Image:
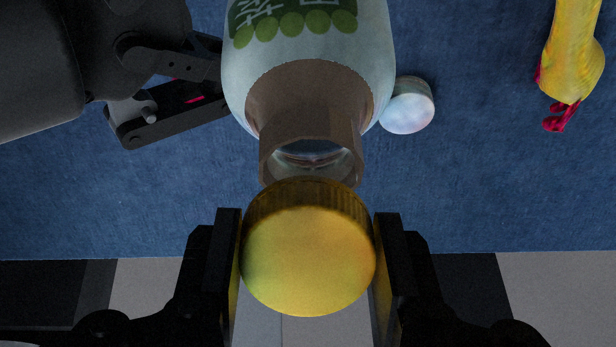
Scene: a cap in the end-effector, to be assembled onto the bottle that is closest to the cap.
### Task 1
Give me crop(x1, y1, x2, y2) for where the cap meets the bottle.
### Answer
crop(230, 120, 450, 340)
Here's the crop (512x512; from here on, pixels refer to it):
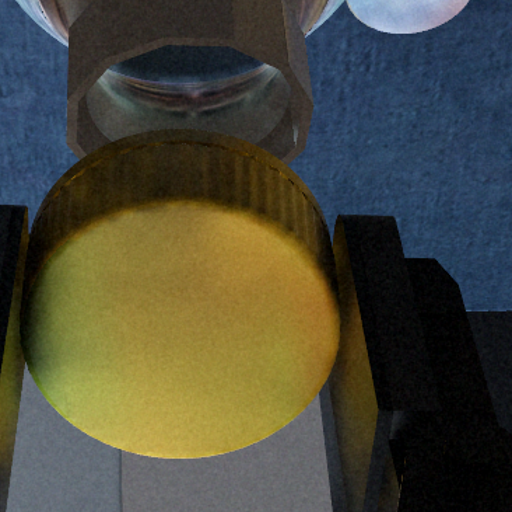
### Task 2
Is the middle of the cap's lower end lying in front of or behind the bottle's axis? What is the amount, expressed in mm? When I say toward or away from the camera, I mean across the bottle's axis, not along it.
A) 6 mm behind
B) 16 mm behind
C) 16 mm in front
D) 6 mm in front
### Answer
A
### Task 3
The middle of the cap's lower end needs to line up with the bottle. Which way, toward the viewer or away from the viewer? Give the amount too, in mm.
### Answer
Toward, 6 mm
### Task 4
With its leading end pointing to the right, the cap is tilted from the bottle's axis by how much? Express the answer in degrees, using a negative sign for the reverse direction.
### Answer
1
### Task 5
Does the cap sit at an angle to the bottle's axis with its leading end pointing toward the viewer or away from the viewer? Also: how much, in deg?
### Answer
Away, 20 degrees
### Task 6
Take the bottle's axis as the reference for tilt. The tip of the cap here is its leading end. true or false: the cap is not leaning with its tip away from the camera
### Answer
false
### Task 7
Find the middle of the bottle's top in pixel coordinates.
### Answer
(189, 125)
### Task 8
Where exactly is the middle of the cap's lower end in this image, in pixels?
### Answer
(179, 260)
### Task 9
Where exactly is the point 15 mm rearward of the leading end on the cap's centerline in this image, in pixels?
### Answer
(180, 329)
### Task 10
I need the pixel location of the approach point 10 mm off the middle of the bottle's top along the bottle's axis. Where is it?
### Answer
(192, 182)
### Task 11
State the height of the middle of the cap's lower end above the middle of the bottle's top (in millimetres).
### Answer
18 mm
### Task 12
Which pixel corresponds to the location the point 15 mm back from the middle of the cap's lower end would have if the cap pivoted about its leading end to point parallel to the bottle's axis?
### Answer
(184, 358)
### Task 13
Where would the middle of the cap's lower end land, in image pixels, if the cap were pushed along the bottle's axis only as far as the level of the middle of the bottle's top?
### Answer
(174, 153)
